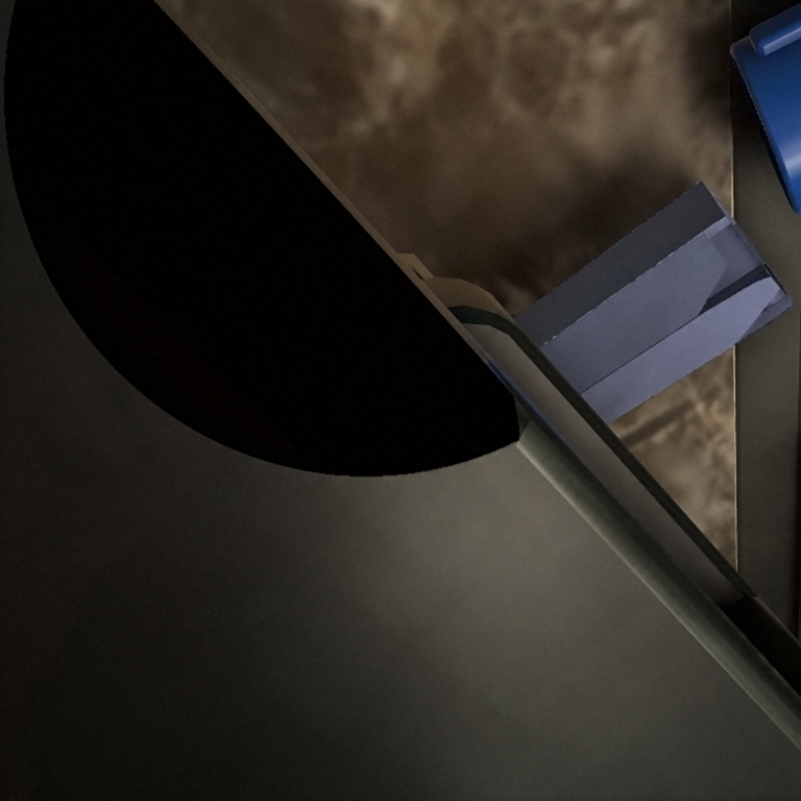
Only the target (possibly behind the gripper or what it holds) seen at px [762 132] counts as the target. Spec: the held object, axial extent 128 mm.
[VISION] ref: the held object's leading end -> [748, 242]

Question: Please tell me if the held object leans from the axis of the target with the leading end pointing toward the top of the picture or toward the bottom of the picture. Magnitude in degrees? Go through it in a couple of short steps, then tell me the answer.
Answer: Leading end at [748, 242]
20 mm back along its center line: [603, 341]
If it were straight, that would be at [586, 309]
The difference has a component of 36.0 px toward the bottom of the picture
At about 7.95 px/mm, that's 36.0 / 7.95 = 4.5 mm
Its rear end leans asin(4.5 / 20) = 13° that way, so its leading end points toward the top of the picture
=> 13° up

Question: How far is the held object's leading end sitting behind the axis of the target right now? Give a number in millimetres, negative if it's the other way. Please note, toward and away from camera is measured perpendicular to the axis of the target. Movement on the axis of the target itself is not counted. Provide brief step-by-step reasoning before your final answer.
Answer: Leading end at [748, 242], target at [762, 132]
Gap along the axis ≈ 5.5 mm
Pushed straight in, it lands at [799, 221]
Its miss has a component of 1.5 px toward the viewer
Scale that way ≈ 0.33 px/mm
Offset = 1.5 / 0.33 = 4.5 mm
=> -4.5

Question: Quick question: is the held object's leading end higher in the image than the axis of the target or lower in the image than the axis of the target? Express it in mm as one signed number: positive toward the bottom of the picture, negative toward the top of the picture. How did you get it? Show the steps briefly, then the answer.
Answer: Leading end at [748, 242], target at [762, 132]
Gap along the axis ≈ 5.5 mm
Pushed straight in, it lands at [799, 221]
Its miss has a component of 96.9 px toward the bottom of the picture
Scale that way ≈ 8.83 px/mm
Offset = 96.9 / 8.83 = 11.0 mm
=> 11.0
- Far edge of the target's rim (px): [761, 136]
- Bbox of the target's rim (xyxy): [731, 53, 793, 209]
